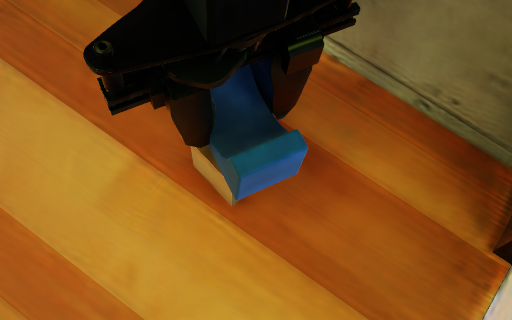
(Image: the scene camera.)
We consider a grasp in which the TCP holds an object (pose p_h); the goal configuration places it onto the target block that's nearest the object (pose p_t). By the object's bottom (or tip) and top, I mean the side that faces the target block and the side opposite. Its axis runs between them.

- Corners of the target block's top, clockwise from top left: (188, 140), (236, 102), (280, 146), (231, 187)
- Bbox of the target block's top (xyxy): [188, 102, 280, 187]
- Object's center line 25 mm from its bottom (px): (240, 102)
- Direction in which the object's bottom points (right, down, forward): [-0.10, 0.37, 0.92]
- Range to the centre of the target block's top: 25.0 cm
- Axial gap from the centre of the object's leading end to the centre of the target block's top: 9.2 mm
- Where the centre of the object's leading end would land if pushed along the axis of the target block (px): (236, 138)
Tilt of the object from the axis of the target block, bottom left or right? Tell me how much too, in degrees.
Left, 3°
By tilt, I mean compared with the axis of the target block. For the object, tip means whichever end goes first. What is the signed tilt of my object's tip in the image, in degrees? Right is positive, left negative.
-3°
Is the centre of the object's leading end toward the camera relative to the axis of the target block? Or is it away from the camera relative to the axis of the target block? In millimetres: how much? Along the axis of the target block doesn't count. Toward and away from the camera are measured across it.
Away, 2.7 mm
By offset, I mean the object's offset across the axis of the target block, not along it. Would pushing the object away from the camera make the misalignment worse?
Yes
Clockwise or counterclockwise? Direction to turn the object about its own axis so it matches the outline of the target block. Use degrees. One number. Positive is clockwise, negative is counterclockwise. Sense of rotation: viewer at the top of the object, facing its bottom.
-16
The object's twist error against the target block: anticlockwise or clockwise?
The twist error is clockwise.
